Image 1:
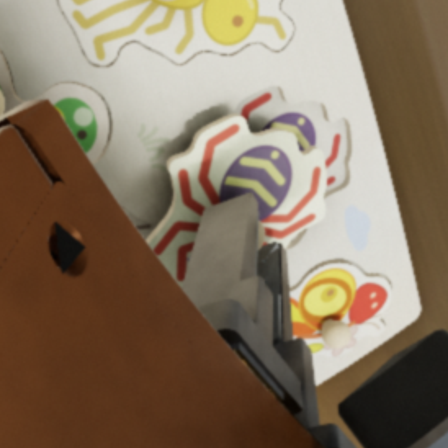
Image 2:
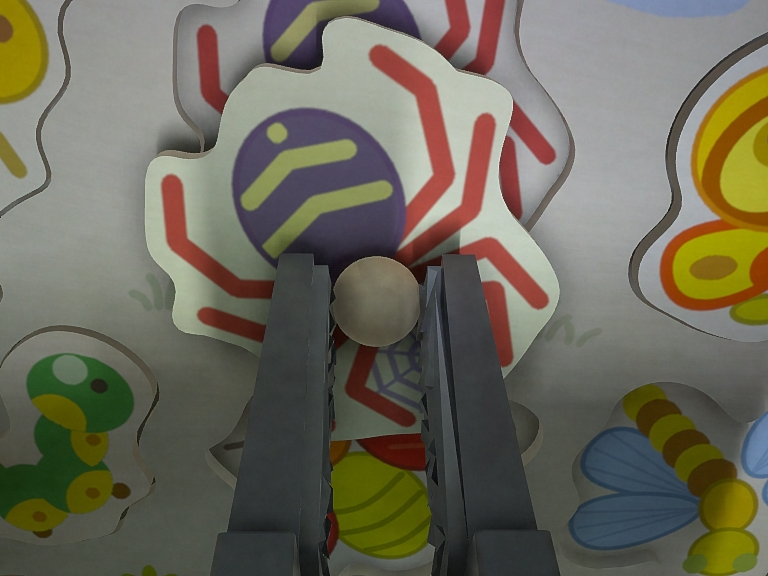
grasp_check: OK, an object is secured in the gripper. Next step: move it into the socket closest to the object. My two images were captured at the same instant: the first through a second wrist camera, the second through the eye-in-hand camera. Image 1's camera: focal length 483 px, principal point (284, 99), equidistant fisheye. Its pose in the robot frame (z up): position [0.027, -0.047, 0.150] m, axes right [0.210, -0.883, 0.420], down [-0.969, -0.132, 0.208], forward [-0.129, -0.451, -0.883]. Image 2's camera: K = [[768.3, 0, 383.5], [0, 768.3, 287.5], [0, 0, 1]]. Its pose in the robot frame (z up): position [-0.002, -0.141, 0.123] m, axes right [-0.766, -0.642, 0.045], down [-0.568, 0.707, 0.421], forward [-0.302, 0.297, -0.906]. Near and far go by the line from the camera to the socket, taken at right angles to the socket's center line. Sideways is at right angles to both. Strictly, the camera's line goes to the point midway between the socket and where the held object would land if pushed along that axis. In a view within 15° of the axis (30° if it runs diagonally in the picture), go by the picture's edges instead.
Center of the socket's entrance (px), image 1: (276, 177)
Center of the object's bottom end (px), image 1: (240, 210)
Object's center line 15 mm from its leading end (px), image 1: (258, 229)
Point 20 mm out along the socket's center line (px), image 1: (302, 199)
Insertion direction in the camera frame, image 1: [-0.42, -0.21, 0.88]
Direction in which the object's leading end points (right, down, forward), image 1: [-0.43, -0.20, 0.88]
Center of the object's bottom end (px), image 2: (363, 248)
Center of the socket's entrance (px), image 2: (385, 114)
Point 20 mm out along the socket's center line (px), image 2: (392, 147)
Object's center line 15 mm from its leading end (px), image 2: (365, 288)
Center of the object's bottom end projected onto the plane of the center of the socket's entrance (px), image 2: (361, 224)
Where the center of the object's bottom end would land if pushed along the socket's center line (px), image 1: (229, 197)
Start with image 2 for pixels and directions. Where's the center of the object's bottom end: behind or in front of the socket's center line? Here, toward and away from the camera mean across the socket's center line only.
Behind
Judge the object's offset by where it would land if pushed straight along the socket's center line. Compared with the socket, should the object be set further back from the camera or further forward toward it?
Further forward
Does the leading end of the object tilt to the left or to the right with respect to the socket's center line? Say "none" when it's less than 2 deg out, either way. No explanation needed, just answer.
none
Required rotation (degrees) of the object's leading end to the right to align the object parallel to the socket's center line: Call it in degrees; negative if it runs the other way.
-0.1
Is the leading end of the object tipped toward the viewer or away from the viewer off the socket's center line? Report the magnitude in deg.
Away, 1.0 deg
